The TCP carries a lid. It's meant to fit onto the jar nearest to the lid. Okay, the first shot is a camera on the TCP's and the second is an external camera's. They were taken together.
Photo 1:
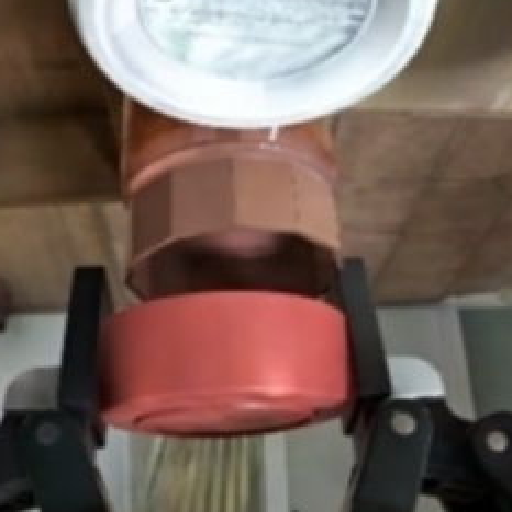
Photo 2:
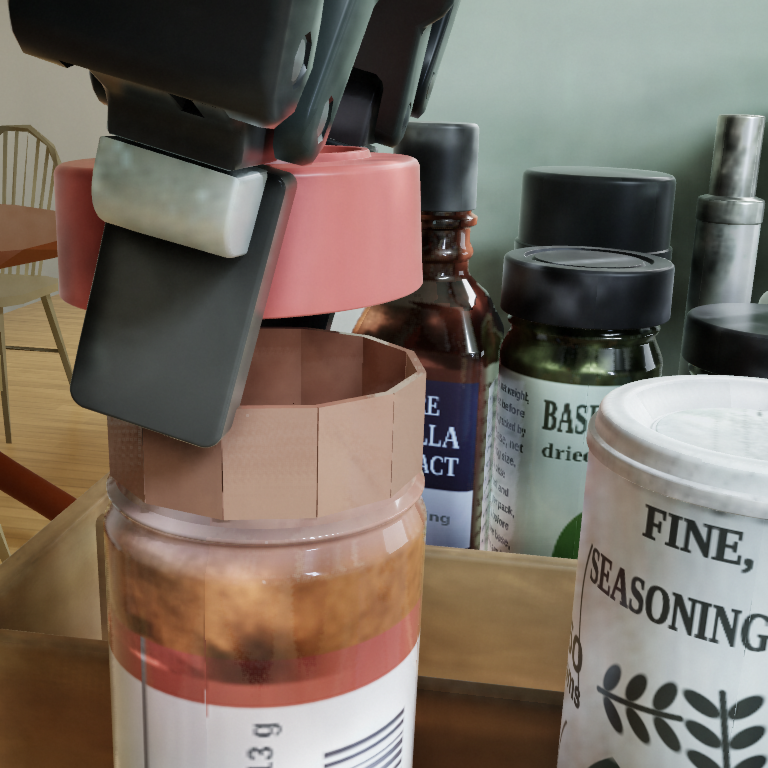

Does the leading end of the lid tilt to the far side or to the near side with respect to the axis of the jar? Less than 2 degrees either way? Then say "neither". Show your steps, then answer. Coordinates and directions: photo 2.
If it were straight, the lid would be seen about 79° from end-on
It's seen about 80° from end-on
Its back end leans 80 - 79 = 1° to the far side, so its leading end points to the near side
Final answer: neither
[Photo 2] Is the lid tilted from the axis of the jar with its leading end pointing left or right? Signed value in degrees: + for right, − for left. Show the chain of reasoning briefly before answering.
Leading end at (245, 284)
10 mm back along its center line: (242, 221)
If it were straight, that would be at (244, 221)
The difference has a component of 2.5 px left
At about 6.47 px/mm, that's 2.5 / 6.47 = 0.4 mm
Its back end leans asin(0.4 / 10) = 2° that way, so its leading end points right
Final answer: 2
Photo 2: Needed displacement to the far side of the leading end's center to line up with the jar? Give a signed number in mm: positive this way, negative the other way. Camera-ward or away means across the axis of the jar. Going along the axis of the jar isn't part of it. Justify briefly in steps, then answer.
Photo 2: leading end at (245, 284), jar at (267, 361)
Photo 1: leading end at (221, 334), jar at (235, 279)
Let g be the gap along the axis, d the offset away from photo 2's camera, and s the offset to the right in photo 2
s ≈ -3.5 mm
In photo 2 it looks 12.3 mm out along the axis: 0.97 g + 0.26 d = 12.3
In photo 1 it looks -3.8 mm across the axis (right is positive): -0.97 d - 0.24 s = -3.8
Solving: g = 11.4 mm, d = 4.8 mm
Final answer: -4.8
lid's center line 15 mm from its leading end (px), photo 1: (224, 399)
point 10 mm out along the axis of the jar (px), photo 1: (237, 320)
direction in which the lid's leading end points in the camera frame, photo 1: [-0.04, -0.91, 0.41]
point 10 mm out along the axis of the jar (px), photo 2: (267, 299)
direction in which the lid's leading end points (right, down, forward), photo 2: [0.01, 0.96, 0.27]
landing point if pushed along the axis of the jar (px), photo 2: (245, 353)
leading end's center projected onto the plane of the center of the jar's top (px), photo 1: (219, 288)
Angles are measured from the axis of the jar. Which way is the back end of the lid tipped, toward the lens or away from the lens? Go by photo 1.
Away from the lens
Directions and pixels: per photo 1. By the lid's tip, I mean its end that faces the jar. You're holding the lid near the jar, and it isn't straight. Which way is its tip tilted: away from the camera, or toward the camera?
toward
